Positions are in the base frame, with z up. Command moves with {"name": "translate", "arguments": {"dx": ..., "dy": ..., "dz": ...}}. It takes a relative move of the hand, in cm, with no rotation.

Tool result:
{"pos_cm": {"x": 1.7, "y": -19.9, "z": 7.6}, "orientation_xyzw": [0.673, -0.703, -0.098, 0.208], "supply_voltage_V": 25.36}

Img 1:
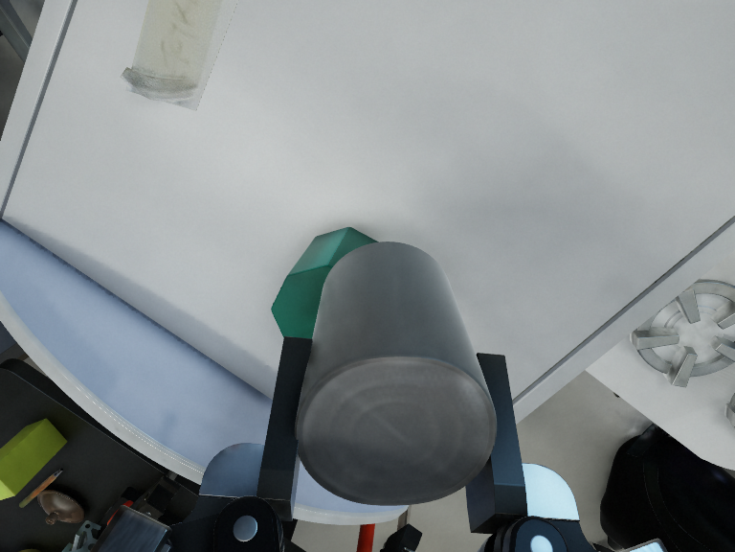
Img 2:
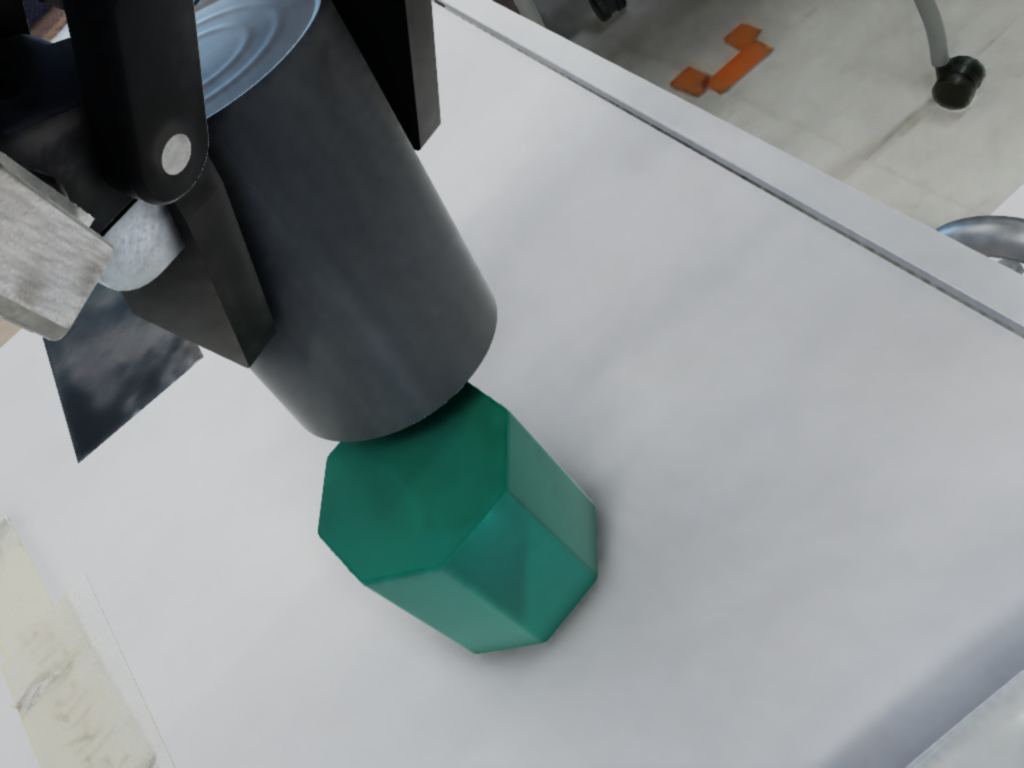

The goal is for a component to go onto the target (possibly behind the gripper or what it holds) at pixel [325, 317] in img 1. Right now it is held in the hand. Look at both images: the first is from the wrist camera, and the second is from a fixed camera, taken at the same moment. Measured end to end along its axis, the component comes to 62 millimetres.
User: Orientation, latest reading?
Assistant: [0.673, -0.703, -0.098, 0.208]
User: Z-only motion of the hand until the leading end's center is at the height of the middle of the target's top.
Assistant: {"name": "translate", "arguments": {"dx": 0.0, "dy": 0.0, "dz": -0.4}}
